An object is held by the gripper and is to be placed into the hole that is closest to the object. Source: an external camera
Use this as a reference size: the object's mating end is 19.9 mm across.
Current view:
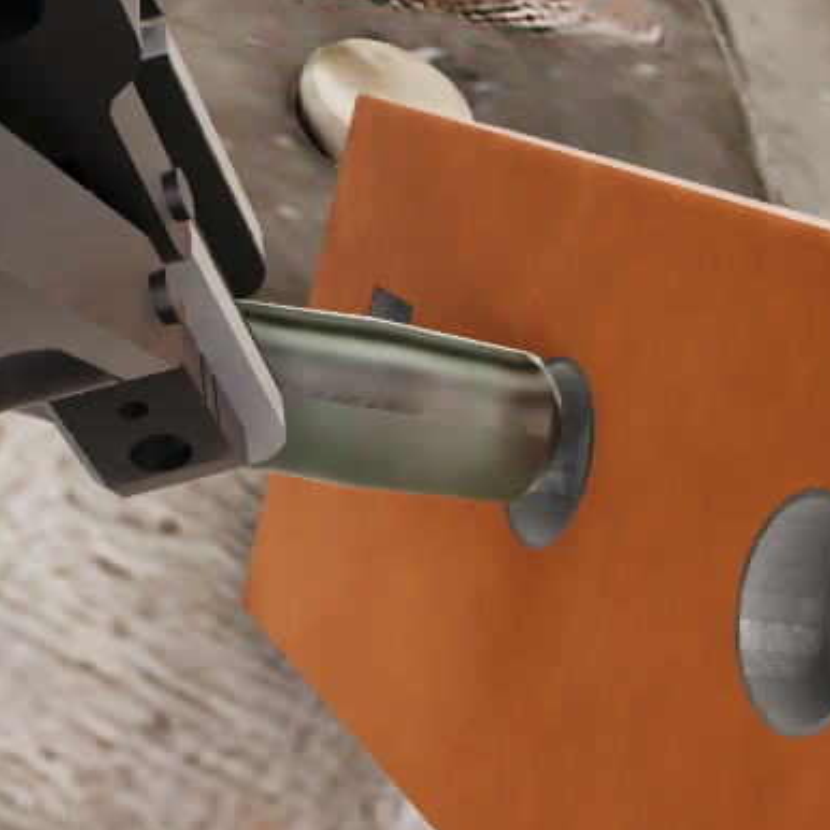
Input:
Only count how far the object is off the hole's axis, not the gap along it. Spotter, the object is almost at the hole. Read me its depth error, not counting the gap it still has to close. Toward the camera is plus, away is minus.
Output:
+1.9 mm

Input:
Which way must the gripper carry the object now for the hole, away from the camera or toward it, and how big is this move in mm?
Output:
Away from the camera, 1.9 mm.

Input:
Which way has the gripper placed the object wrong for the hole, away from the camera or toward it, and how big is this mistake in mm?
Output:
Toward the camera, 1.9 mm.

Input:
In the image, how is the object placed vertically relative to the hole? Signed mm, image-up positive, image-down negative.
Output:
+2.4 mm

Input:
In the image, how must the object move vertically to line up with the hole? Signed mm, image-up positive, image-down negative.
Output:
-2.4 mm

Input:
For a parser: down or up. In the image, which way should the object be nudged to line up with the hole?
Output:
down
